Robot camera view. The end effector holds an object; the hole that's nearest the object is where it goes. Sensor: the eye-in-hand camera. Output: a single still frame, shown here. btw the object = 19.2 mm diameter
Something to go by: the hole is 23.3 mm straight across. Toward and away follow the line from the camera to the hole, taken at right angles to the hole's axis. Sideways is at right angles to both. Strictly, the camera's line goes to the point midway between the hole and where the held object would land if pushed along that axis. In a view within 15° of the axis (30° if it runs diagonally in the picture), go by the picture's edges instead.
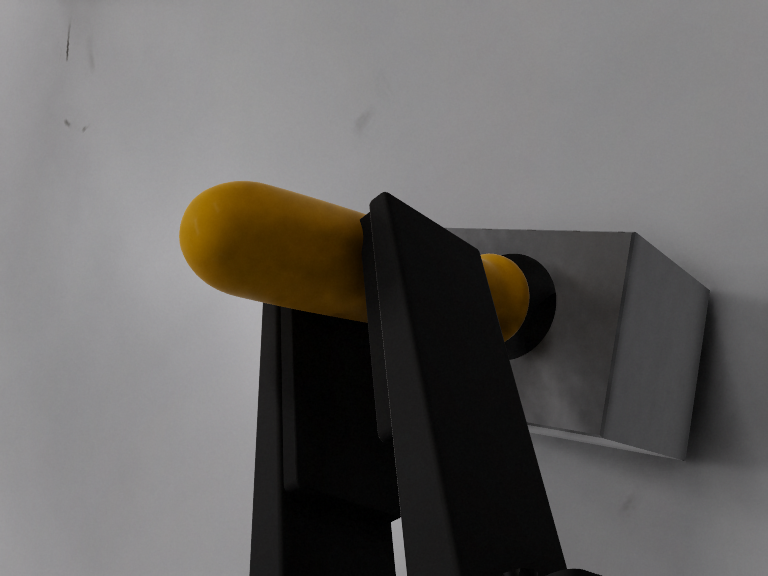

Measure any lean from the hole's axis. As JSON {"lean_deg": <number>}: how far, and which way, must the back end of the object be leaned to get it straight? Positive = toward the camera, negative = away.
{"lean_deg": 2}
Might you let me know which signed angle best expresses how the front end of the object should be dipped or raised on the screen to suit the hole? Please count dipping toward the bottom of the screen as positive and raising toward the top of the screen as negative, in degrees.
+6°
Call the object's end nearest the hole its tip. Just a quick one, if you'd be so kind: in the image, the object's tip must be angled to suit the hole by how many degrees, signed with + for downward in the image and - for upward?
+6°
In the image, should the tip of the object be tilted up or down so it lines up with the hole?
down
